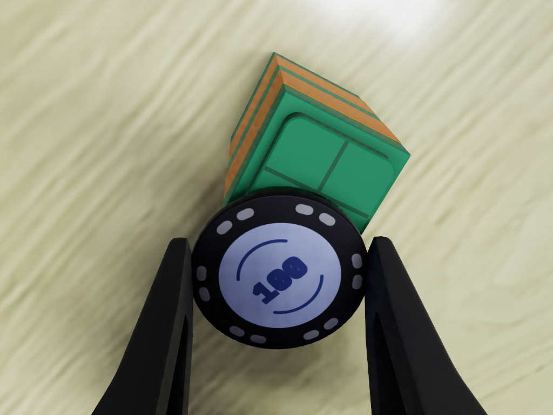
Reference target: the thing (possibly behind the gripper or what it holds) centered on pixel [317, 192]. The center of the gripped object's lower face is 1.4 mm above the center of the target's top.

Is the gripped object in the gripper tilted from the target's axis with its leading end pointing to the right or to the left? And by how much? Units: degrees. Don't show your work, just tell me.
1° right
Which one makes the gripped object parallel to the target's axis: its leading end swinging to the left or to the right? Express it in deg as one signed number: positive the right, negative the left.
-1
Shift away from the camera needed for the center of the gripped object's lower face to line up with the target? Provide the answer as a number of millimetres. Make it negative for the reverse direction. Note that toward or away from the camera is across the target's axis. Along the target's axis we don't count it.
-16
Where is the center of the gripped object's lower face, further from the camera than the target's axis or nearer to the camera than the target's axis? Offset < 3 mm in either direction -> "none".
Further
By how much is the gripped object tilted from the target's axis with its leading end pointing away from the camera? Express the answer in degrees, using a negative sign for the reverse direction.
-3
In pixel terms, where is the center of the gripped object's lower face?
(279, 269)
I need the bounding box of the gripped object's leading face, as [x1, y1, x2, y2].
[190, 188, 366, 341]
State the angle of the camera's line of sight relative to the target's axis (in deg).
22
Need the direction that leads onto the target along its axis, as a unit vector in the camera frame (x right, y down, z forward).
[-0.04, -0.38, 0.93]
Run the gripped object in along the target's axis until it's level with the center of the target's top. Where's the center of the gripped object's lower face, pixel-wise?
(278, 267)
